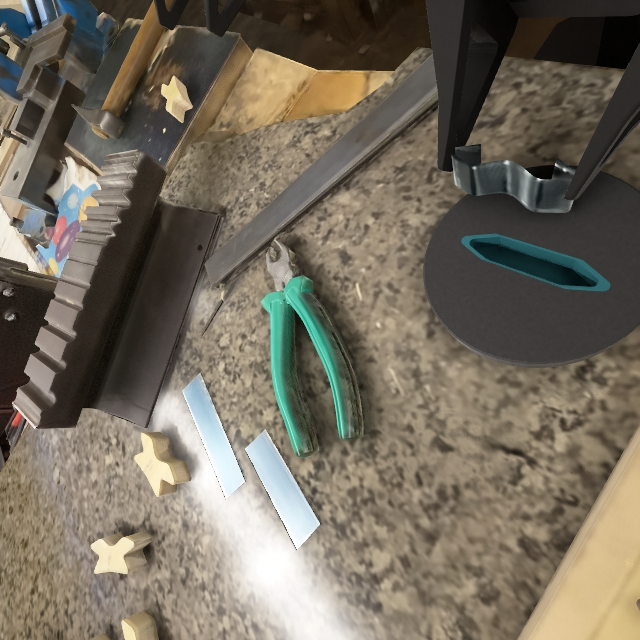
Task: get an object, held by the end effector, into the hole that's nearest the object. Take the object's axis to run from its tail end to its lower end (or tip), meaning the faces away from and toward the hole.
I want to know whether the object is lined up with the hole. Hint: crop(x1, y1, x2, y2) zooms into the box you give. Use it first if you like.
crop(390, 100, 640, 350)
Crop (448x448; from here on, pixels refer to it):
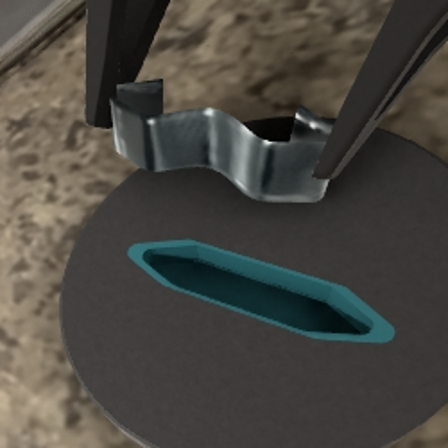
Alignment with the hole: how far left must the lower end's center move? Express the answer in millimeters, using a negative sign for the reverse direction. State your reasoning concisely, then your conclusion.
Lower end at (210, 167), hole at (248, 285)
Gap along the axis ≈ 4.1 mm
Pushed straight in, it lands at (211, 174)
Its miss has a component of 31.4 px left
Scale that way ≈ 3.97 px/mm
Offset = 31.4 / 3.97 = 7.9 mm
Answer: -7.9
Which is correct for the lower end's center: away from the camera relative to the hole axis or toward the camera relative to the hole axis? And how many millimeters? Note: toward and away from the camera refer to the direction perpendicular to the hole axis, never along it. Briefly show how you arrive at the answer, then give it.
Lower end at (210, 167), hole at (248, 285)
Gap along the axis ≈ 4.1 mm
Pushed straight in, it lands at (211, 174)
Its miss has a component of 116.5 px away from the camera
Scale that way ≈ 3.12 px/mm
Offset = 116.5 / 3.12 = 37.3 mm
Answer: Away, 37.3 mm
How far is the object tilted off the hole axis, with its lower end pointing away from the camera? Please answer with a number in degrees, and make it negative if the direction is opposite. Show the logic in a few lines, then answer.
If it were straight, the object would be seen about 31° from end-on
It's seen about 38° from end-on
Its tail end leans 38 - 31 = 7° away from the camera, so its lower end points toward the camera
Answer: -7
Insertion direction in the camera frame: [0.50, 0.23, 0.84]
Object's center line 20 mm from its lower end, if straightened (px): (207, 127)
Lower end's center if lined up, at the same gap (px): (248, 280)
